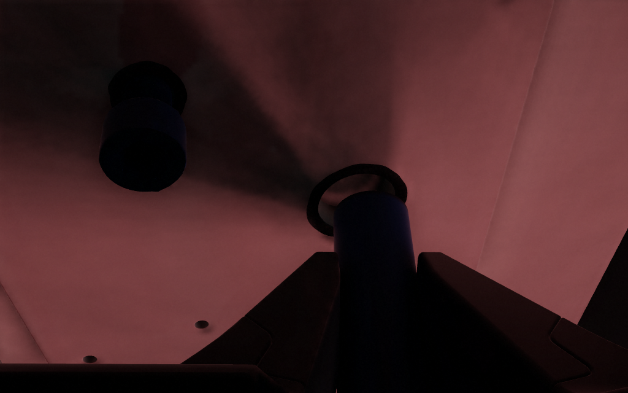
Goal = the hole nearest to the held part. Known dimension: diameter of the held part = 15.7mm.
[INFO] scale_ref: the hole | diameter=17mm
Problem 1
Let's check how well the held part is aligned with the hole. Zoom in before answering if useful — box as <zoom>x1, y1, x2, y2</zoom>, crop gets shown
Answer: <zoom>240, 33, 600, 393</zoom>
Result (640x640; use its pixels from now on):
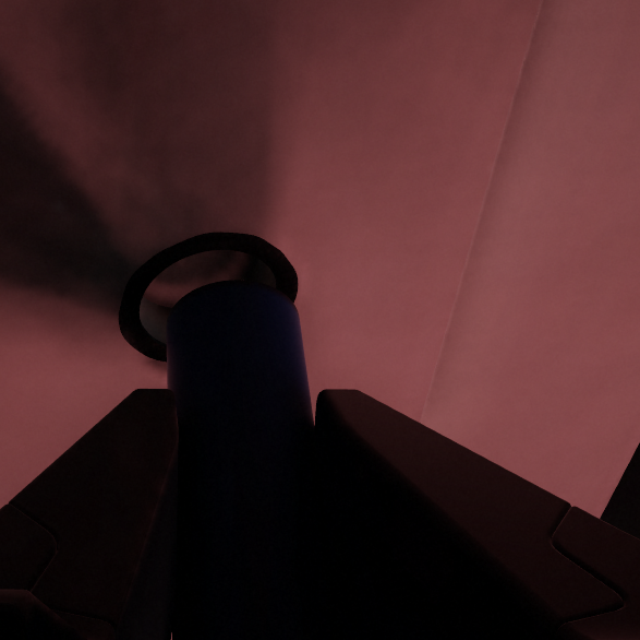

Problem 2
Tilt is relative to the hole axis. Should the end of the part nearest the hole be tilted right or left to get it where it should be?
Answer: left

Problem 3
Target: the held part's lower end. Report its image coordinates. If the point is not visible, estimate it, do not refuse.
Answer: (232, 323)

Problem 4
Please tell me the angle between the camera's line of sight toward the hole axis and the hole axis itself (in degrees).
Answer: 46.2°

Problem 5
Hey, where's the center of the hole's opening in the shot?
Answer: (208, 303)

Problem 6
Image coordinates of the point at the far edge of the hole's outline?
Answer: (224, 348)

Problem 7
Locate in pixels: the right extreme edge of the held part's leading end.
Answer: (298, 311)

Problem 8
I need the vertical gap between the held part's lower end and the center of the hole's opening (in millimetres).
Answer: 3.9 mm

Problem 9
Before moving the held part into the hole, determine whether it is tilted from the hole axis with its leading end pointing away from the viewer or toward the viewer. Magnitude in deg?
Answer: Toward, 0.2°

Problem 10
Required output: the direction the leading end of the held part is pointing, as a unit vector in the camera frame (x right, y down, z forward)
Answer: [0.01, -0.73, 0.69]

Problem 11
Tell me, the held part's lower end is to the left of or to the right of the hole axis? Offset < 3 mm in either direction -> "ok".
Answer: ok

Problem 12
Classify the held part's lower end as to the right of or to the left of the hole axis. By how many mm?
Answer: Right, 1.9 mm

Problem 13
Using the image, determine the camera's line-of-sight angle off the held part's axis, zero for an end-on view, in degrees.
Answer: 48.5°

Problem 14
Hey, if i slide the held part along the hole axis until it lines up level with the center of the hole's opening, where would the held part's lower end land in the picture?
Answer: (224, 300)
